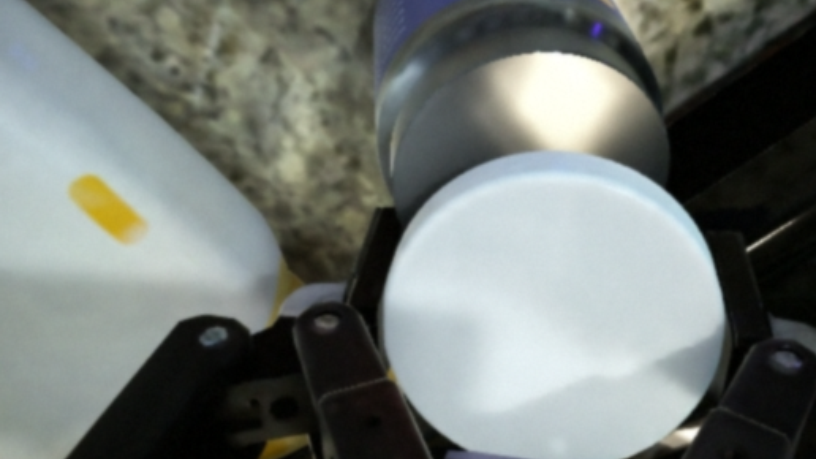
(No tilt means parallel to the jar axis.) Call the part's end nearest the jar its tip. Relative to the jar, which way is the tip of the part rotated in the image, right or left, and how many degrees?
Right, 7.3 degrees
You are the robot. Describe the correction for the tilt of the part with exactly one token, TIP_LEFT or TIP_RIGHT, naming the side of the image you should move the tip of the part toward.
TIP_LEFT
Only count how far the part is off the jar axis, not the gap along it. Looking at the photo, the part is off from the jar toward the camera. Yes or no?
No
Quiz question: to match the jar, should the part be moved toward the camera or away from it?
Toward it
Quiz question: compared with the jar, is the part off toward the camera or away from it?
Away from it
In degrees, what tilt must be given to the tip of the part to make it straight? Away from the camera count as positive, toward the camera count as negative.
-14.8°
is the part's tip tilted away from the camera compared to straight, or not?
yes
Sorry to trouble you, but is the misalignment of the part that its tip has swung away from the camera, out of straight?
Yes
